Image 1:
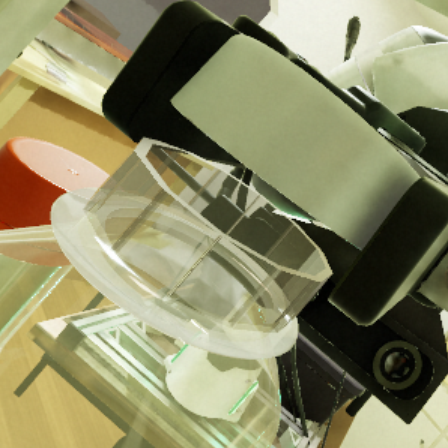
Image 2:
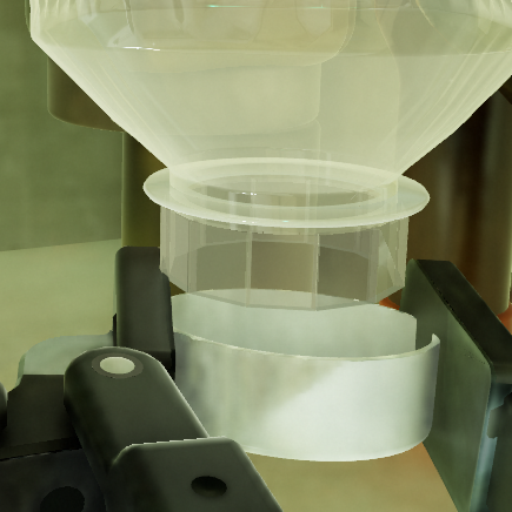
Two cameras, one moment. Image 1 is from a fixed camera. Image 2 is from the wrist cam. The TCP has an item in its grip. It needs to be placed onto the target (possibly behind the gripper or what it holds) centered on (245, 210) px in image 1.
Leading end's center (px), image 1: (286, 187)
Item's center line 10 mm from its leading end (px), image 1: (325, 141)
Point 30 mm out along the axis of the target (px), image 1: (367, 69)
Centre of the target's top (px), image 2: (278, 270)
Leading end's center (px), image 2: (292, 319)
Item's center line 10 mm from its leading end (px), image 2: (288, 386)
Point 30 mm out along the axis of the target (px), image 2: (271, 461)
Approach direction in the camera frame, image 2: [-0.01, -0.98, -0.21]
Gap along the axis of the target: 6.6 mm
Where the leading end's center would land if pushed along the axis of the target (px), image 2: (294, 275)
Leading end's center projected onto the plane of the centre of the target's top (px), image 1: (259, 218)

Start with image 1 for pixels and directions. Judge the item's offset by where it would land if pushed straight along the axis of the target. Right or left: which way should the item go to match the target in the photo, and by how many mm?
Left, 2.5 mm

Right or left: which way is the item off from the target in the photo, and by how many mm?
Right, 2.5 mm

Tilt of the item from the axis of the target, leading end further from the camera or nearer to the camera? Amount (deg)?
Nearer, 6°

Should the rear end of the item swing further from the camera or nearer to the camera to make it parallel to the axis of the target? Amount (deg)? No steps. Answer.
Nearer, 6°

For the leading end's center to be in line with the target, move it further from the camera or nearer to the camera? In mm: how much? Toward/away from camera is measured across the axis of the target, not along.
Nearer, 1.1 mm

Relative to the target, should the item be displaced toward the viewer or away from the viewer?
Toward the viewer
